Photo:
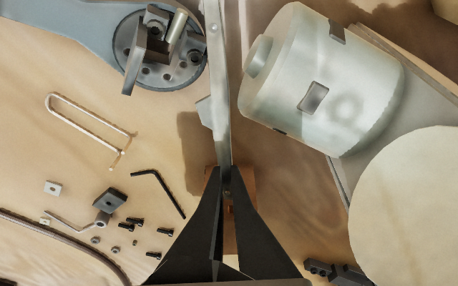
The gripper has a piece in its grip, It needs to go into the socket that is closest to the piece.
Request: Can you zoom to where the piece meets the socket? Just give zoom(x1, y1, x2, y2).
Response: zoom(180, 150, 280, 250)
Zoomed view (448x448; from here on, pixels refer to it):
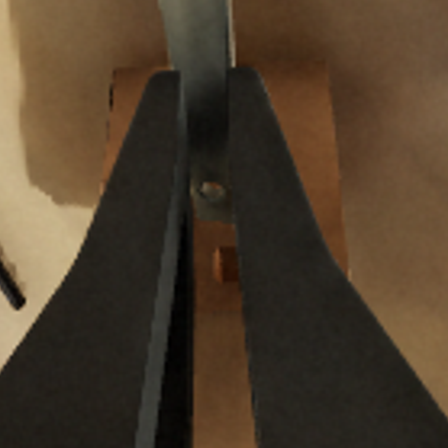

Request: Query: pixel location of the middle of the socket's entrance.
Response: [257, 263]

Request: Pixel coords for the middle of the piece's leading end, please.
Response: [220, 216]

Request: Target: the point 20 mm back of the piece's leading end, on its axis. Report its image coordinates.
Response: [206, 90]

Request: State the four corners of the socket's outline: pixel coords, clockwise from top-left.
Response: [214, 247], [299, 244], [302, 279], [214, 283]

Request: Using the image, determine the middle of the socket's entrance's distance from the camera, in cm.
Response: 17.4 cm

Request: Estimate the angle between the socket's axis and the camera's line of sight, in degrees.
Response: 43.5

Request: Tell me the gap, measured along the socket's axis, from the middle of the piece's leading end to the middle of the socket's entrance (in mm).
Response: 6.8

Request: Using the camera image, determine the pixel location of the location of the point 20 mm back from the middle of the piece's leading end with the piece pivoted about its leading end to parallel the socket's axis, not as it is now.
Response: [210, 88]

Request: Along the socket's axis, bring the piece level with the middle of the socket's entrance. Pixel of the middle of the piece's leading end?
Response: [223, 256]

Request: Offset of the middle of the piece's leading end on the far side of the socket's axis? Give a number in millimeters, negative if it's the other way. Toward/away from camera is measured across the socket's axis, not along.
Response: 1.6

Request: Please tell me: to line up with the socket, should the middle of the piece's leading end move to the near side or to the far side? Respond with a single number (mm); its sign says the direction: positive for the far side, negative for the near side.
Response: -1.6

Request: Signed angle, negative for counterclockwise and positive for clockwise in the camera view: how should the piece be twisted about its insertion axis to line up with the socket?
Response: -13.5°

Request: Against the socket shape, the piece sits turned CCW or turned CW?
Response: CW

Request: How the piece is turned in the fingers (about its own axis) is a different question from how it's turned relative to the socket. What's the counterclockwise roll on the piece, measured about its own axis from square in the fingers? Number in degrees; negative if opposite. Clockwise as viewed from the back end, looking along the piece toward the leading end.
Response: -14.0
